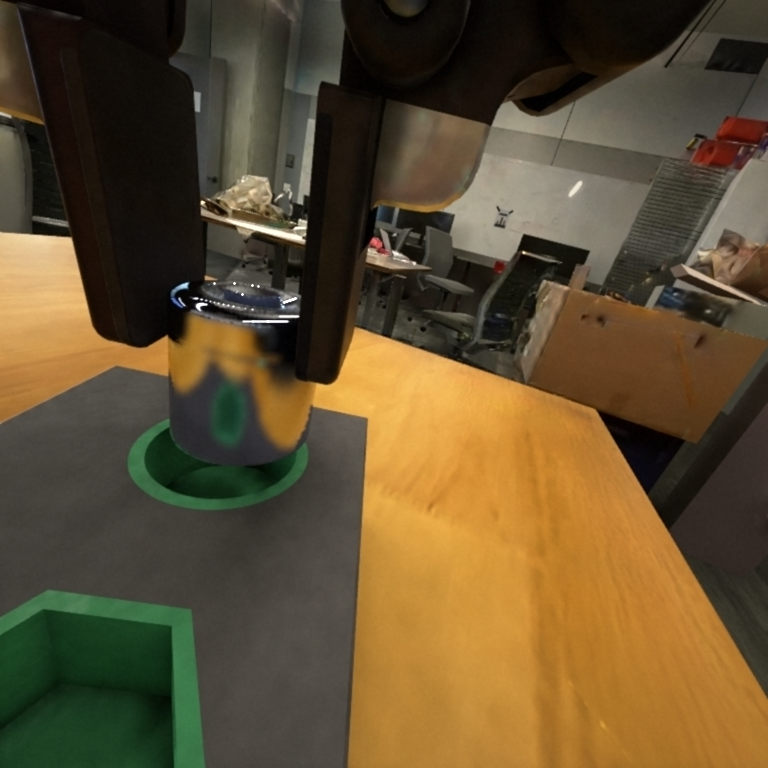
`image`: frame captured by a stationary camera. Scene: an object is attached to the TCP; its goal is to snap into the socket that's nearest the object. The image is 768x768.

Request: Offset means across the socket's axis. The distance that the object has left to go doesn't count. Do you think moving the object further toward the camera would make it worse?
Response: Yes
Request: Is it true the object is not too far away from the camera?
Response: Yes
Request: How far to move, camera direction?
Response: 3.1 mm away from the camera.
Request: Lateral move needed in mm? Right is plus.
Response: -3.1 mm
